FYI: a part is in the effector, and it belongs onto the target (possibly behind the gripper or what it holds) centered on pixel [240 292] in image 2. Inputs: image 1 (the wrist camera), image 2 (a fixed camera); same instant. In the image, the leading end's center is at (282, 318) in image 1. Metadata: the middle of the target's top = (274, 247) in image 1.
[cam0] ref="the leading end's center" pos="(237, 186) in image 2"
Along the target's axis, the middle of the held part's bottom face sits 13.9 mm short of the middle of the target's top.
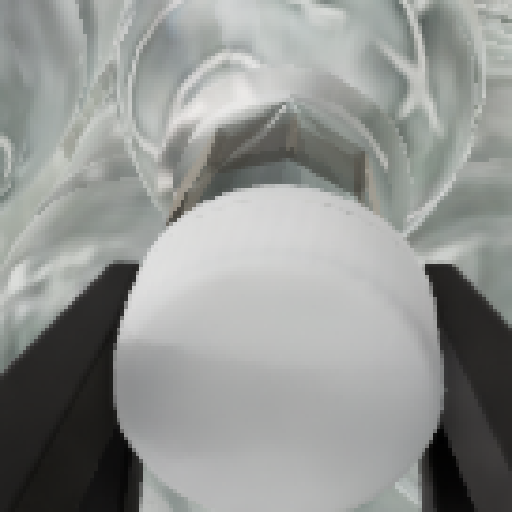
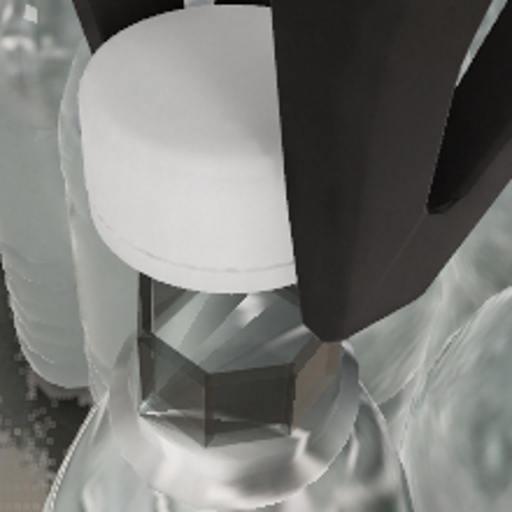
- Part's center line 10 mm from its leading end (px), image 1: (277, 377)
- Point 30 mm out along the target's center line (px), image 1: (249, 411)
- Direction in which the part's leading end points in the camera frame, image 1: [0.05, -0.23, 0.97]
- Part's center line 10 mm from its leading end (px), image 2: (239, 105)
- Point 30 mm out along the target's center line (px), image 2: (249, 62)
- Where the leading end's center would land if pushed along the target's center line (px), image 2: (234, 280)
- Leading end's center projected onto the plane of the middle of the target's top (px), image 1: (291, 252)
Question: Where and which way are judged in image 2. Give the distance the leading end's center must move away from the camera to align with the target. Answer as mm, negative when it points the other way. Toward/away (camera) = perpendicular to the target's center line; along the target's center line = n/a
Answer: -2
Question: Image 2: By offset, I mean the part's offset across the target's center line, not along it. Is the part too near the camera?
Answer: No
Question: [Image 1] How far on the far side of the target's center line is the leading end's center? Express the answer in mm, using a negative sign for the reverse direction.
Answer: 0
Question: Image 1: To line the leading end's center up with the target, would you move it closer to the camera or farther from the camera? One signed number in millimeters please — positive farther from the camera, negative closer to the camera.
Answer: 0
